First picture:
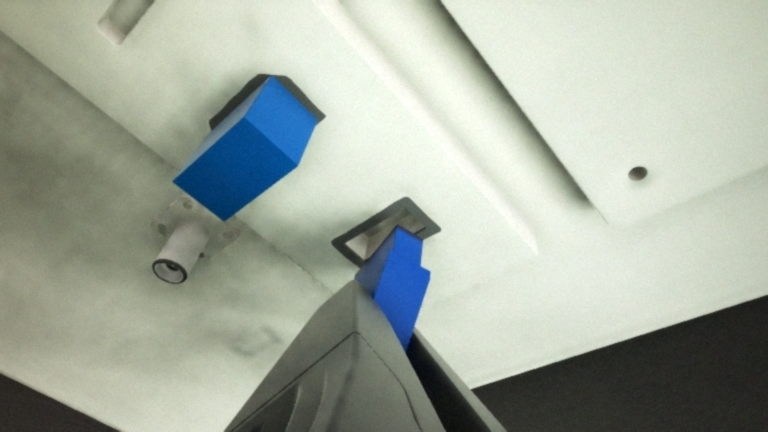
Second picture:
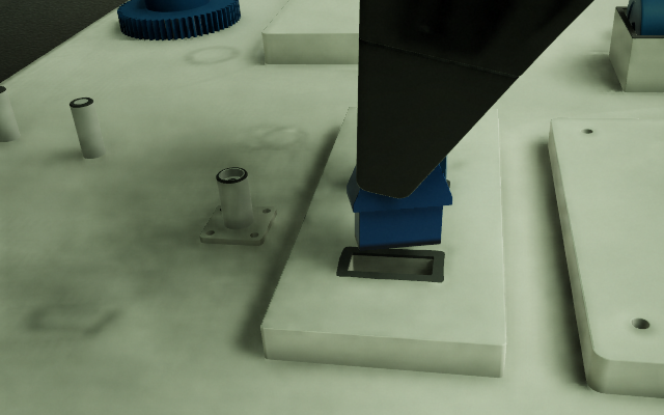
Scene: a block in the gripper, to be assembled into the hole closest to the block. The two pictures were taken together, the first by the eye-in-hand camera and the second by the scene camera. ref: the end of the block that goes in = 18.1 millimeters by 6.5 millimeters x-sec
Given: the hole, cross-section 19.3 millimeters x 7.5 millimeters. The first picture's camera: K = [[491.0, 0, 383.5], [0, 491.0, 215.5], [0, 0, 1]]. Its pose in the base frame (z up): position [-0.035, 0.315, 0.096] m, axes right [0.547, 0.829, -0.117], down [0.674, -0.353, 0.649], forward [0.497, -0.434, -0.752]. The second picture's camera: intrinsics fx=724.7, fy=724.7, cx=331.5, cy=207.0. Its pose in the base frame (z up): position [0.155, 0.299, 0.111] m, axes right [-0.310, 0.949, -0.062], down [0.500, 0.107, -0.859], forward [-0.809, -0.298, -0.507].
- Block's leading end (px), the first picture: [387, 257]
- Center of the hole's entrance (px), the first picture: [383, 236]
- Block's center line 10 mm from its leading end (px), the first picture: [381, 290]
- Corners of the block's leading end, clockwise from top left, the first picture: [397, 224], [423, 238], [379, 287], [354, 275]
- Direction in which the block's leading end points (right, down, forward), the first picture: [0.13, -0.60, 0.79]
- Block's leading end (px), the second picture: [397, 240]
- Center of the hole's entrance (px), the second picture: [390, 263]
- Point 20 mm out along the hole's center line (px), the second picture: [388, 187]
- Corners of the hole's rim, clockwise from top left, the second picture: [351, 252], [434, 256], [432, 275], [346, 270]
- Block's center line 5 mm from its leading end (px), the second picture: [397, 220]
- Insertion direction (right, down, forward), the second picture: [0.06, 0.86, 0.51]
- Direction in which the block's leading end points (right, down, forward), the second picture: [0.02, 0.89, 0.47]
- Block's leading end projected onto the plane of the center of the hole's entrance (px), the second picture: [397, 265]
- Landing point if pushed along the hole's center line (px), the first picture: [391, 235]
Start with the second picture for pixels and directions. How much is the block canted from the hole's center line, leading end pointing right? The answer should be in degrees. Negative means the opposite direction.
-2
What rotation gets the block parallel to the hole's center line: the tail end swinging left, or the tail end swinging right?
Left
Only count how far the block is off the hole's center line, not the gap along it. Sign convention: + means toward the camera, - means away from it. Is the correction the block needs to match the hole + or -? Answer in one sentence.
The correction is -.
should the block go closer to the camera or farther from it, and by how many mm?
farther from the camera, 1.0 mm
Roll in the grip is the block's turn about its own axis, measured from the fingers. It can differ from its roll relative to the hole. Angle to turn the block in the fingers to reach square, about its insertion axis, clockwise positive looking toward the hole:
+13°
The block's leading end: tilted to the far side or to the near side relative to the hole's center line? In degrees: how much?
3° to the near side
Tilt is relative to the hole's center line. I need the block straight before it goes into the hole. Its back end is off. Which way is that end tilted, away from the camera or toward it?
Away from the camera.
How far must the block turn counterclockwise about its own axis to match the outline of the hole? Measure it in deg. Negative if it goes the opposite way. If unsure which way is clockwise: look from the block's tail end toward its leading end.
-18
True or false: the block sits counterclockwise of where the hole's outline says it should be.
True.
